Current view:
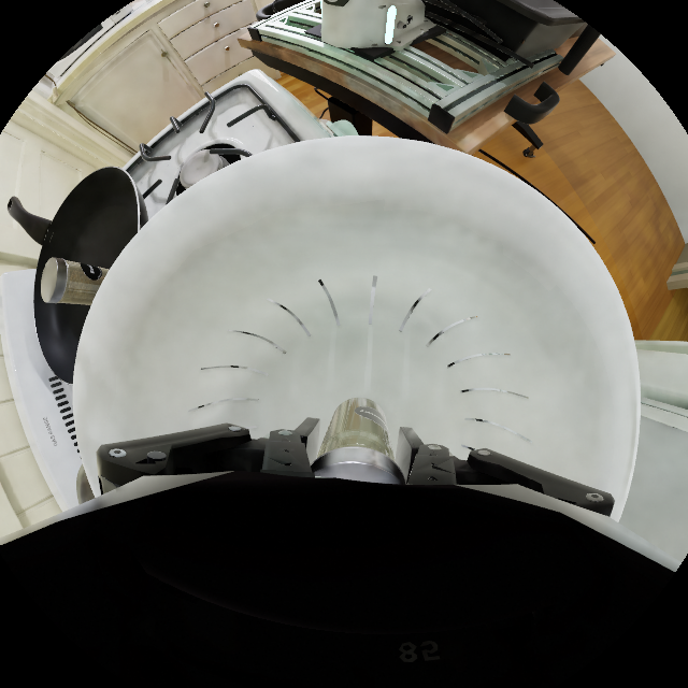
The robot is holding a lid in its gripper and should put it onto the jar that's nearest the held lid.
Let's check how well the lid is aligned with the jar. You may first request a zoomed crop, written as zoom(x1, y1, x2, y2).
zoom(250, 380, 430, 560)
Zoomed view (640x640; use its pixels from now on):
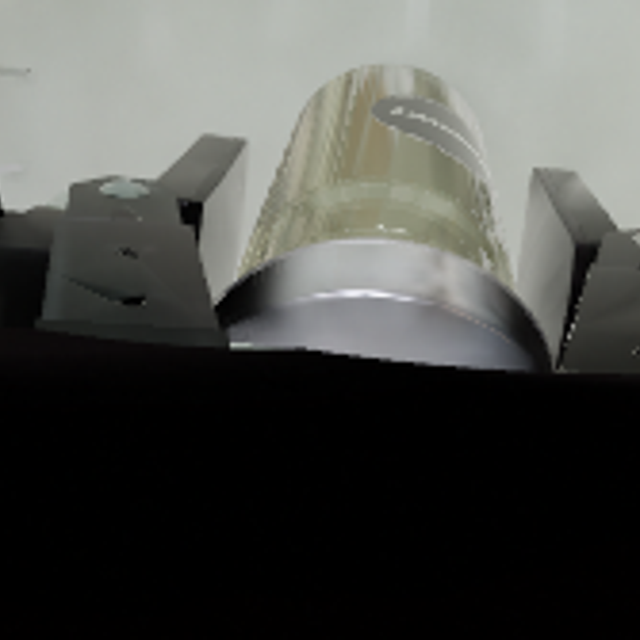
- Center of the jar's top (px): [371, 350]
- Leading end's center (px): [369, 396]
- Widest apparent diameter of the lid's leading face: 368 px
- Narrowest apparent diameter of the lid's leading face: 293 px
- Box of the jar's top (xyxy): [233, 228, 509, 456]
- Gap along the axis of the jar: 19 mm
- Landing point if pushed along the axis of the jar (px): [375, 323]
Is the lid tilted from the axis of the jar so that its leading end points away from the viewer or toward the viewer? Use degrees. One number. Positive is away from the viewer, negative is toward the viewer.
-1
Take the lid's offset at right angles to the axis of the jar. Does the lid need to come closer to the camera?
No.
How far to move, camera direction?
4 mm away from the camera.
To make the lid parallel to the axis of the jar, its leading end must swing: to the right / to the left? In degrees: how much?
Right, 1 deg
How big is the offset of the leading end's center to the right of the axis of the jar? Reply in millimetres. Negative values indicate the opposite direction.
0
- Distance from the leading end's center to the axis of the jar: 4 mm
